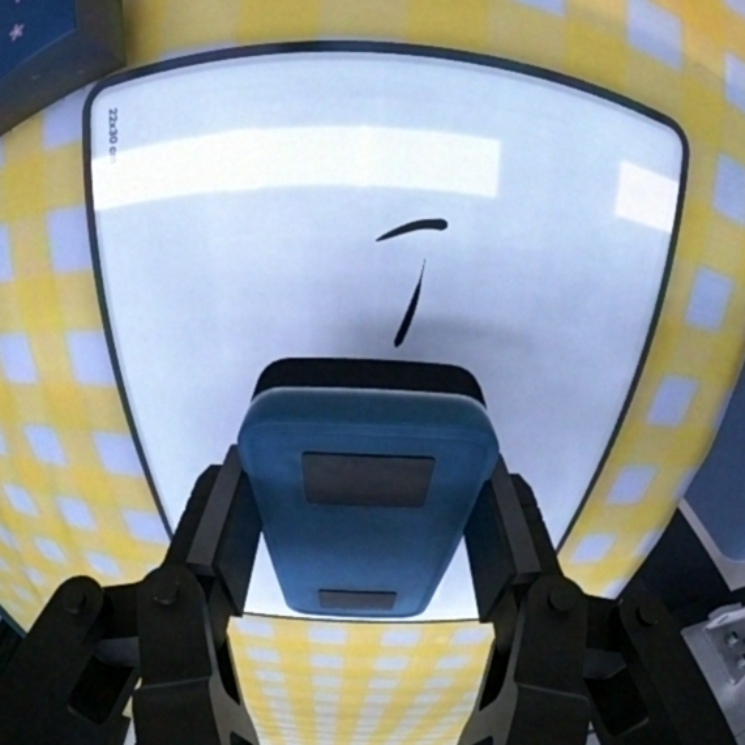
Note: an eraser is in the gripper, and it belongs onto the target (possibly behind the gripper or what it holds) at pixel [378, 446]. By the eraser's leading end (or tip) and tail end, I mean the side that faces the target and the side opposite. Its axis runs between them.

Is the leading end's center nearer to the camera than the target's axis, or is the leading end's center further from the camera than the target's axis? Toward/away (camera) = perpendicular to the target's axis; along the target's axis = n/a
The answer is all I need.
nearer

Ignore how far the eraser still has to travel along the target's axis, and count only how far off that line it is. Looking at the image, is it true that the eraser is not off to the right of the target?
Yes

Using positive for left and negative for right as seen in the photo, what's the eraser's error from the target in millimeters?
+6 mm

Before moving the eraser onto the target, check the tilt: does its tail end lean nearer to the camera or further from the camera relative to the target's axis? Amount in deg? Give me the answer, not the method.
further, 11°

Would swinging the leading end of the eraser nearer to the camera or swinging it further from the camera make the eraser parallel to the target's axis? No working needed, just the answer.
further

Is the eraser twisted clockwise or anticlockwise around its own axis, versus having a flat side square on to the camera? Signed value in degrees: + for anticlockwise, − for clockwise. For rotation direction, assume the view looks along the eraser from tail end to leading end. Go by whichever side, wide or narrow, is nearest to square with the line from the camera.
-1
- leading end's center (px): [362, 499]
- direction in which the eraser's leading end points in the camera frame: [0.03, -0.68, 0.73]
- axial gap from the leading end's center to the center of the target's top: 40 mm
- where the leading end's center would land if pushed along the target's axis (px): [362, 429]
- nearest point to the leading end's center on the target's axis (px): [381, 516]
